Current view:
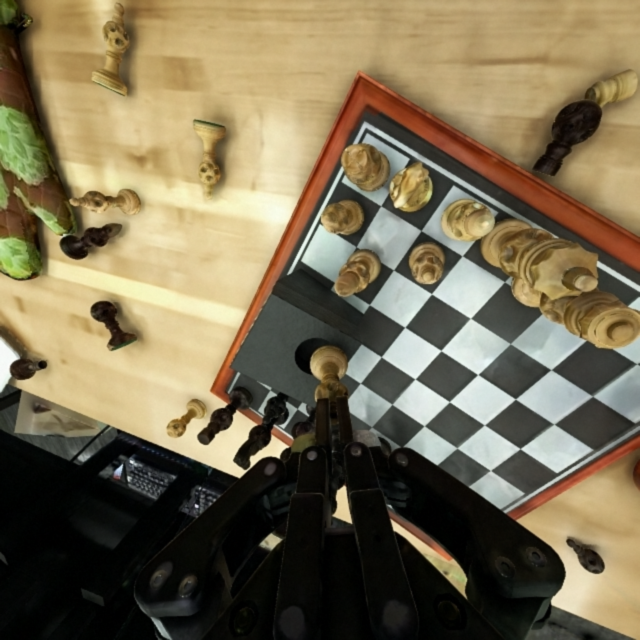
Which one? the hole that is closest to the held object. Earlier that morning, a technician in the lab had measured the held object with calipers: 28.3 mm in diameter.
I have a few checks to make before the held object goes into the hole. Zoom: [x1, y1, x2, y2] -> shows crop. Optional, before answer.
[270, 300, 420, 450]
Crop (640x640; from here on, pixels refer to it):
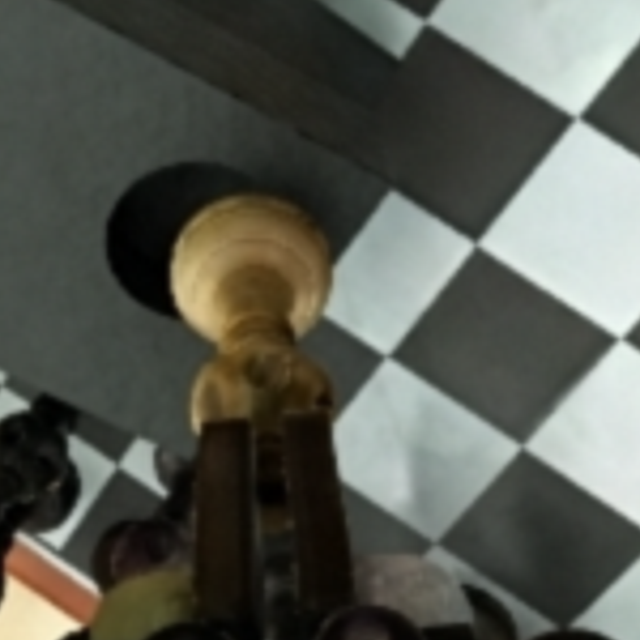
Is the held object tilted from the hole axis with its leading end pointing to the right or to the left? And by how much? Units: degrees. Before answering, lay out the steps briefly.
Leading end at (250, 262)
50 mm back along its center line: (262, 432)
If it were straight, that would be at (263, 443)
The difference has a component of 0.6 px to the left
At about 6.95 px/mm, that's 0.6 / 6.95 = 0.1 mm
Its tail end leans asin(0.1 / 50) = 0° that way
Final answer: 0°
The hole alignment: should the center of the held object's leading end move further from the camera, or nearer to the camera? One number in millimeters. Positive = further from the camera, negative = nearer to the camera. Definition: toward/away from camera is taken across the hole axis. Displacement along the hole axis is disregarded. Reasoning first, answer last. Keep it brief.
Leading end at (250, 262), hole at (196, 243)
Gap along the axis ≈ 6.6 mm
Pushed straight in, it lands at (249, 243)
Its miss has a component of 2.2 px further from the camera
Scale that way ≈ 4.69 px/mm
Offset = 2.2 / 4.69 = 0.5 mm
Final answer: -0.5
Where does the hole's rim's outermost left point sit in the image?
(104, 246)
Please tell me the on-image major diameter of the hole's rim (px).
183 px
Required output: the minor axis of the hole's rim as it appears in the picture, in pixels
158 px
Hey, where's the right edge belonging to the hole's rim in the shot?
(288, 240)
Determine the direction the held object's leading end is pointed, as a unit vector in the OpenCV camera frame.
[-0.01, -0.36, 0.93]
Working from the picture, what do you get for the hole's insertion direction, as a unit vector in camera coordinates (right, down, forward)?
[-0.01, -0.39, 0.92]
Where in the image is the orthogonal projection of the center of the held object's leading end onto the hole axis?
(196, 262)
